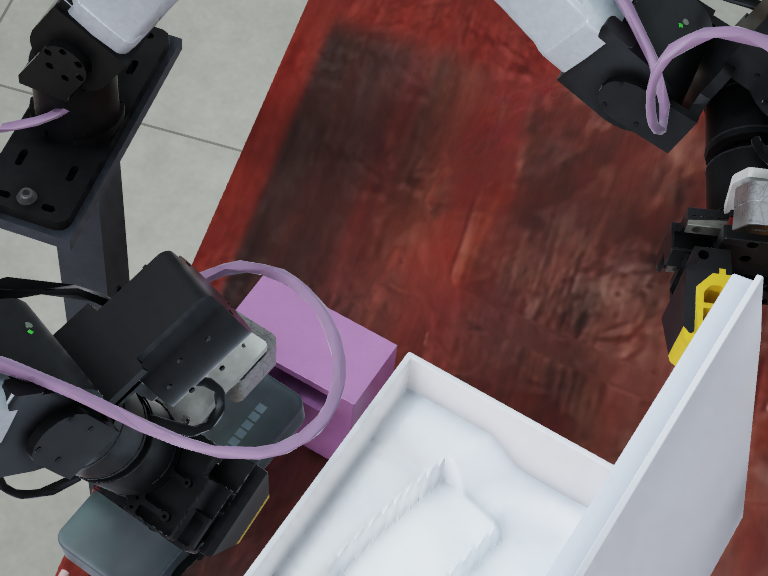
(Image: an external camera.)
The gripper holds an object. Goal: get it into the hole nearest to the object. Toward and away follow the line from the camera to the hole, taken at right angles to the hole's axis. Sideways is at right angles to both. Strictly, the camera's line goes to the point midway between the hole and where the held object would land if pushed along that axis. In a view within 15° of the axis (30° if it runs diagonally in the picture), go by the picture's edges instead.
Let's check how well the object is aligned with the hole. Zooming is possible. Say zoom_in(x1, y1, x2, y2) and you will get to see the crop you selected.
zoom_in(10, 166, 420, 576)
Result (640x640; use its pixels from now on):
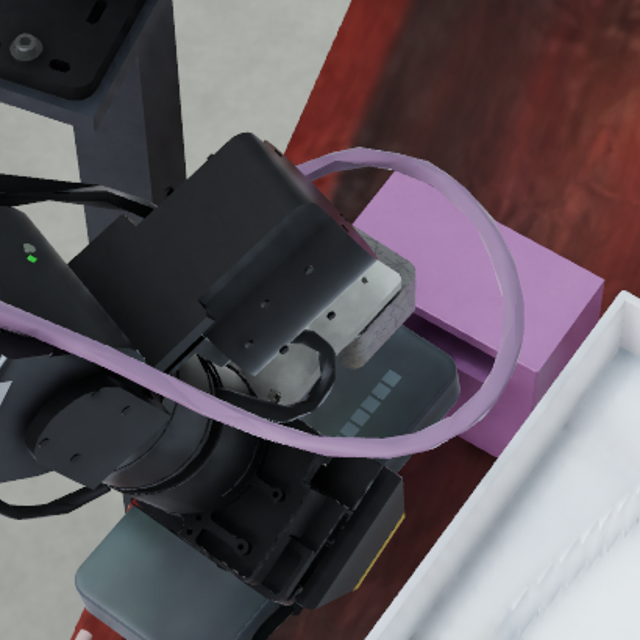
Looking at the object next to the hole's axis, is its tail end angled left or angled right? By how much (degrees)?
Left, 3°
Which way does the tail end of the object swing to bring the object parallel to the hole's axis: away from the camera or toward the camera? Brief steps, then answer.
Leading end at (400, 332)
50 mm back along its center line: (323, 421)
If it were straight, that would be at (332, 420)
The difference has a component of 7.5 px away from the camera
At about 1.03 px/mm, that's 7.5 / 1.03 = 7.3 mm
Its tail end leans asin(7.3 / 50) = 8° that way, so its leading end points toward the camera
Answer: Toward
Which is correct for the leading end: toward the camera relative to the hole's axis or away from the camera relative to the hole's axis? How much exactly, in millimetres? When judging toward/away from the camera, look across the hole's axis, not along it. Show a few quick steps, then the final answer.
Leading end at (400, 332), hole at (425, 335)
Gap along the axis ≈ 7.2 mm
Pushed straight in, it lands at (409, 319)
Its miss has a component of 2.7 px toward the camera
Scale that way ≈ 1.1 px/mm
Offset = 2.7 / 1.1 = 2.5 mm
Answer: Toward, 2.5 mm
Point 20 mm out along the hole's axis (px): (399, 370)
